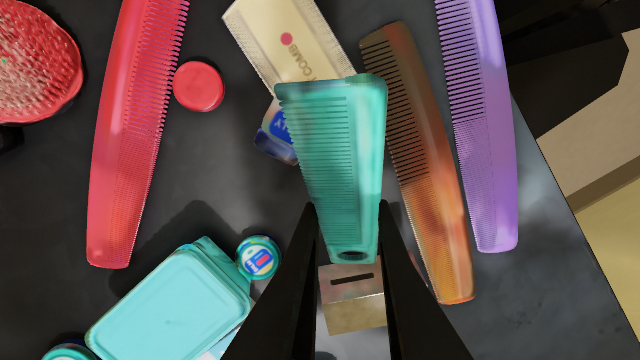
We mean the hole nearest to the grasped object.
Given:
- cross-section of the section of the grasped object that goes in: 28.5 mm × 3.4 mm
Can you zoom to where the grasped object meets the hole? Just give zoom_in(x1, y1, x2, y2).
zoom_in(270, 90, 510, 330)
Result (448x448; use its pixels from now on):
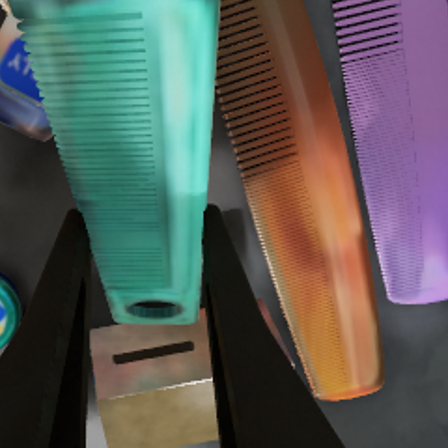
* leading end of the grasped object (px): (156, 319)
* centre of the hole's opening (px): (153, 352)
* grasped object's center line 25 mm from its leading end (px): (152, 294)
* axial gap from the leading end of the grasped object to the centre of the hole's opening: 16.3 mm
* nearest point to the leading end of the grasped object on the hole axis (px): (148, 320)
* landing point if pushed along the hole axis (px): (160, 351)
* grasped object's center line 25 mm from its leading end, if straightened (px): (148, 264)

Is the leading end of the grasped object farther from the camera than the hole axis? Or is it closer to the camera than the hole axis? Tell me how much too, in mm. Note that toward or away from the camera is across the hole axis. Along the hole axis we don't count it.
0.1 mm farther

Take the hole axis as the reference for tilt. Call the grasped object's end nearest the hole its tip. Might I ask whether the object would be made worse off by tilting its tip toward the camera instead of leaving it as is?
No

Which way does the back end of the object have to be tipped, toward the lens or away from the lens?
Away from the lens

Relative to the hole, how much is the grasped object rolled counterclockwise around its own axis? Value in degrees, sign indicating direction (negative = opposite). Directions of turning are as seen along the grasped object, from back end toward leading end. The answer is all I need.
-12.2

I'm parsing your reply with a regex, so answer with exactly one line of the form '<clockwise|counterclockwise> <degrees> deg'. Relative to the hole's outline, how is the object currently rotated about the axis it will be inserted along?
clockwise 12.2 deg
